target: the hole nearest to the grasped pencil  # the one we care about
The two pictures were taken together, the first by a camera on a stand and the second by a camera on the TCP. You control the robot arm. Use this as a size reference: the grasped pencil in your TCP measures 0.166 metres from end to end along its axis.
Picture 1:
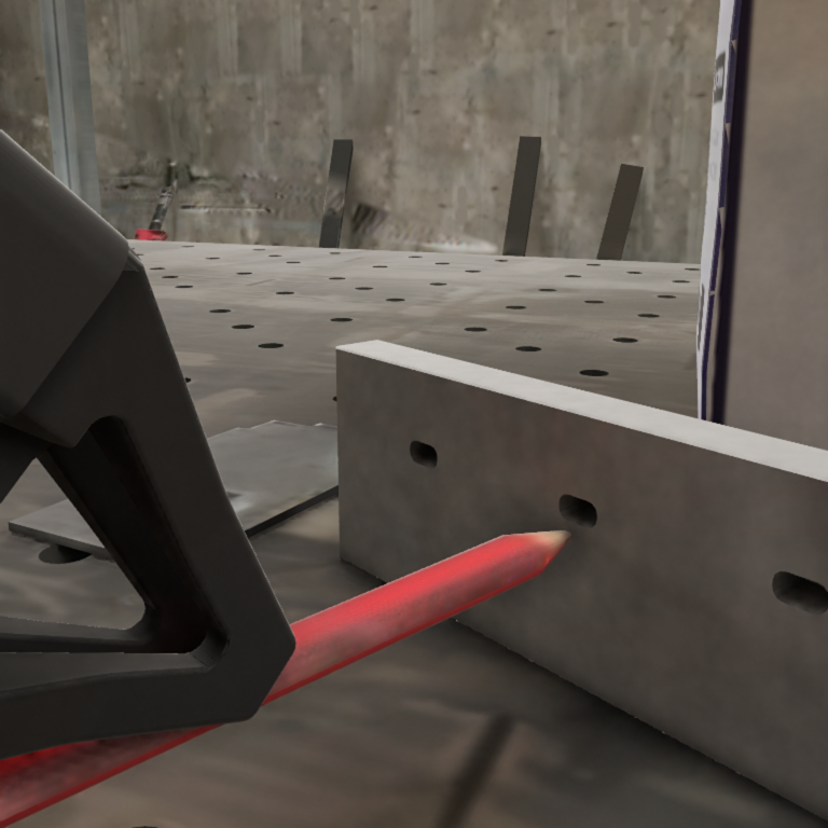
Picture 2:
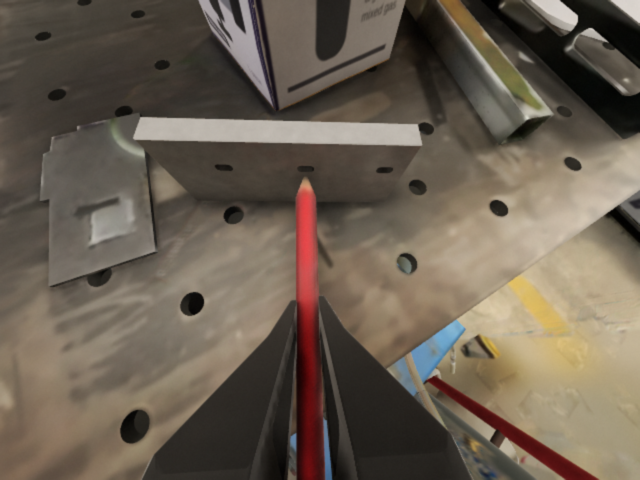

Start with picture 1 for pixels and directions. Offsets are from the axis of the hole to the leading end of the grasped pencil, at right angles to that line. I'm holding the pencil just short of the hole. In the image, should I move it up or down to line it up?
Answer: up

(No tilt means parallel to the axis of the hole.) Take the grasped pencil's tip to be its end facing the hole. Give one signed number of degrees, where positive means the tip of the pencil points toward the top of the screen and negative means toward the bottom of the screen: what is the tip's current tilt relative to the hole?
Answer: 3

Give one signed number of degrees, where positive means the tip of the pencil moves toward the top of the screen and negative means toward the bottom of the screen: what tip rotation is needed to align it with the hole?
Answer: -3

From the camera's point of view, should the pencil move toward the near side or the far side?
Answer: Toward the near side.

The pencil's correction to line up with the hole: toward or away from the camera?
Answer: Toward

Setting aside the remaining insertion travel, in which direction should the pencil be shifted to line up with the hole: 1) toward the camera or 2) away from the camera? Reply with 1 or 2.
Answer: 1
